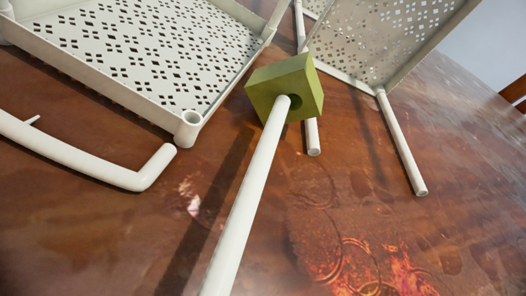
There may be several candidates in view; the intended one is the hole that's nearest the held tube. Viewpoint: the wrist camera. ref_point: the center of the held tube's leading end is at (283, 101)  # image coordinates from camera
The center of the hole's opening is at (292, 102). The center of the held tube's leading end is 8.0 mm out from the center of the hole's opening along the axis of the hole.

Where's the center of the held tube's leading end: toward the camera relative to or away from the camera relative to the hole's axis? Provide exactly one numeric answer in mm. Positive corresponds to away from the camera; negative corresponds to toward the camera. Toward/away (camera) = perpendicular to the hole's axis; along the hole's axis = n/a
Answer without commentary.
-2

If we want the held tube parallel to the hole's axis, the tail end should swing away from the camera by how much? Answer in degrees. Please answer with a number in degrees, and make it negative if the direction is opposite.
1

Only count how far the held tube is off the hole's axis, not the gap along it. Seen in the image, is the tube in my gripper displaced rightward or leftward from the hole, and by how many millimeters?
Leftward, 10 mm

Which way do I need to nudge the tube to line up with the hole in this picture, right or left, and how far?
Right, 10 mm
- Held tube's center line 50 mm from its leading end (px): (273, 128)
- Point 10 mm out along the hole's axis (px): (291, 107)
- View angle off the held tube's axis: 31 degrees
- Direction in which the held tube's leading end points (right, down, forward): [0.24, -0.63, 0.74]
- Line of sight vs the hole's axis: 32 degrees
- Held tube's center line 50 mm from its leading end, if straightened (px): (273, 129)
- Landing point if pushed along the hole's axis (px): (284, 97)
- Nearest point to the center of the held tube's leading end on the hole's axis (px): (291, 106)
